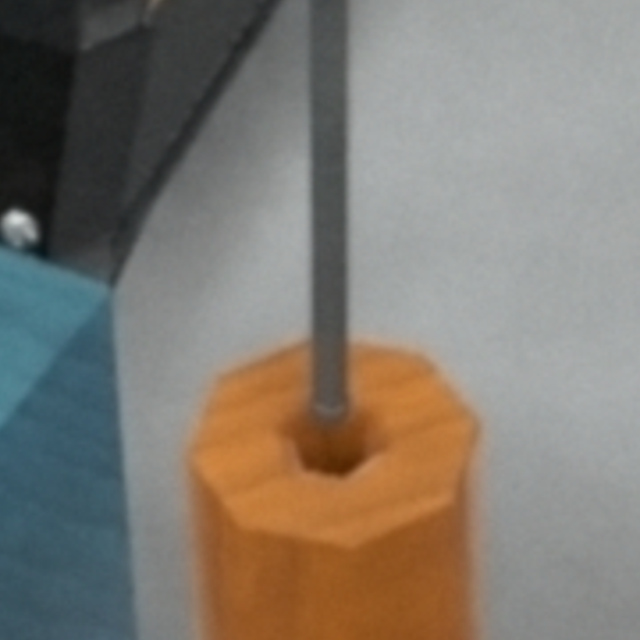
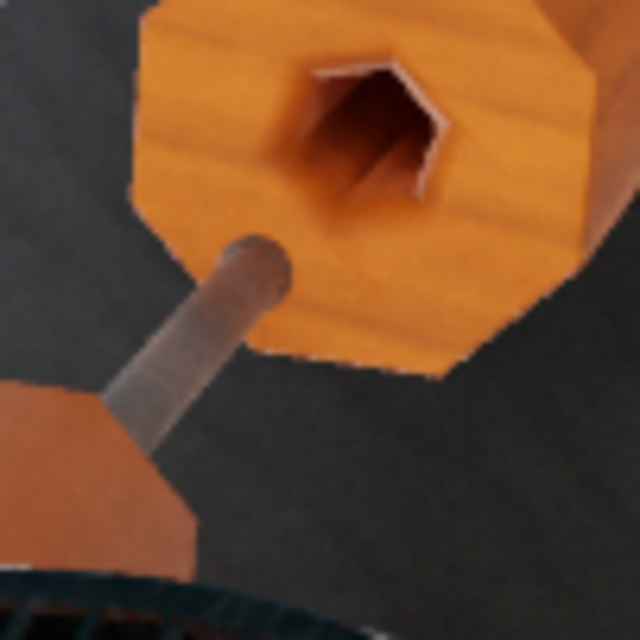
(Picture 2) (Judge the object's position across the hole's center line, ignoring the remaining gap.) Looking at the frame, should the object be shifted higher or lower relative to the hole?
Higher
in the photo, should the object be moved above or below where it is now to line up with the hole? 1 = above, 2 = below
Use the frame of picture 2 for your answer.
1
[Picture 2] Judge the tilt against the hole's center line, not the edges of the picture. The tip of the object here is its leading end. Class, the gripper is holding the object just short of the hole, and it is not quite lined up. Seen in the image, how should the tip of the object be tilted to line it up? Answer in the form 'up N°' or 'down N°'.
up 3.4°
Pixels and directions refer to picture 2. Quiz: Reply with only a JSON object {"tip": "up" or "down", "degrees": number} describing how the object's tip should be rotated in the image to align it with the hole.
{"tip": "up", "degrees": 3.4}
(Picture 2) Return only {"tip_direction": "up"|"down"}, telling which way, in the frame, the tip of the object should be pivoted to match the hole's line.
{"tip_direction": "up"}
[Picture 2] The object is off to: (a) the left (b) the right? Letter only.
a
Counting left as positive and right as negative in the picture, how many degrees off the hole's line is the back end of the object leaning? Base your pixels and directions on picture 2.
-3.9°
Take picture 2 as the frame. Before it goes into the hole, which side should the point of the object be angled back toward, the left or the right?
It should be angled back toward the right.
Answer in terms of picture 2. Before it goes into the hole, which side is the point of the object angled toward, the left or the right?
It's angled toward the left.
